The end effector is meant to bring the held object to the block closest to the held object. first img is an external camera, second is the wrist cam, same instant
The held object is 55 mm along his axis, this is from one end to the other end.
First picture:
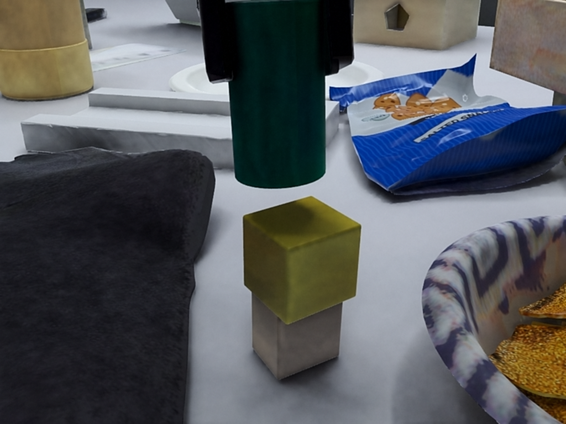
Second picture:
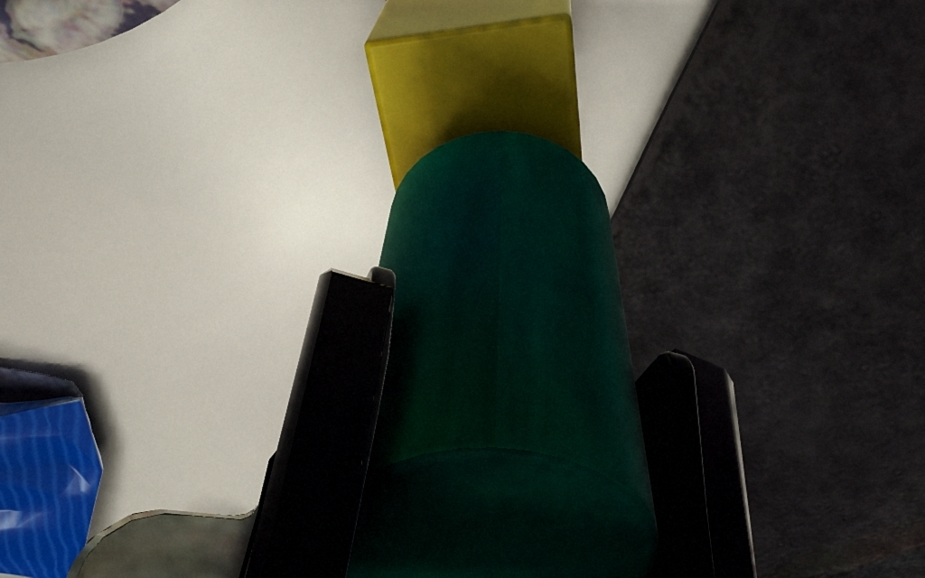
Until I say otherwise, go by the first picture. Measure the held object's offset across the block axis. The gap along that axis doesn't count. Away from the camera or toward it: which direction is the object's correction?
Toward the camera.
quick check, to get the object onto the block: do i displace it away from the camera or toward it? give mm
toward the camera, 6.6 mm
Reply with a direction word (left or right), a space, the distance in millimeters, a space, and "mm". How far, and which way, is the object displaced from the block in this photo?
left 6.8 mm
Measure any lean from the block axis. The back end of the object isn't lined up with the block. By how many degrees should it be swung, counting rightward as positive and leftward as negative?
+2°
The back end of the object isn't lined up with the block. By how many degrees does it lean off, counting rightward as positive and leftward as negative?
-2°
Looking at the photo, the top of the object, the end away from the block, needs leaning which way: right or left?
right
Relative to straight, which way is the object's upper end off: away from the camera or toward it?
Its upper end is off away from the camera.
